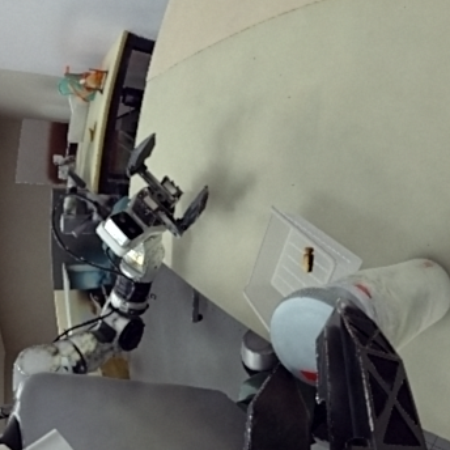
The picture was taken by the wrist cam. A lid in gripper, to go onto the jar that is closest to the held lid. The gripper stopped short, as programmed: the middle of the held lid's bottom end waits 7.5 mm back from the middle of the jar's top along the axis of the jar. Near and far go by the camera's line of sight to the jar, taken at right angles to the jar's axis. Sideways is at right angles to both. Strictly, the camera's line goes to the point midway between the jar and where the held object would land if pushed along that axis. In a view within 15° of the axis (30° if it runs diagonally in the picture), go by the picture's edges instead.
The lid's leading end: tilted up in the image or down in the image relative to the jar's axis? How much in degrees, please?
15° up
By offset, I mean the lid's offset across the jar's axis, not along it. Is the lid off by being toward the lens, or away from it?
Away from the lens, 2.0 mm.
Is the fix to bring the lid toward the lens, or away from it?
Toward the lens, 2.0 mm.
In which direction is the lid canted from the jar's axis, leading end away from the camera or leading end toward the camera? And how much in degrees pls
5° away
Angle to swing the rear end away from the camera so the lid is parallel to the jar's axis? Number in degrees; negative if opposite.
5
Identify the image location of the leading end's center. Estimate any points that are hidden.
[322, 336]
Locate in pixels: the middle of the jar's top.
[334, 329]
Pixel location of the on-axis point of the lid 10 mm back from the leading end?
[312, 346]
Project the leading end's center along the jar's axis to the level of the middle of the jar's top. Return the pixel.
[332, 332]
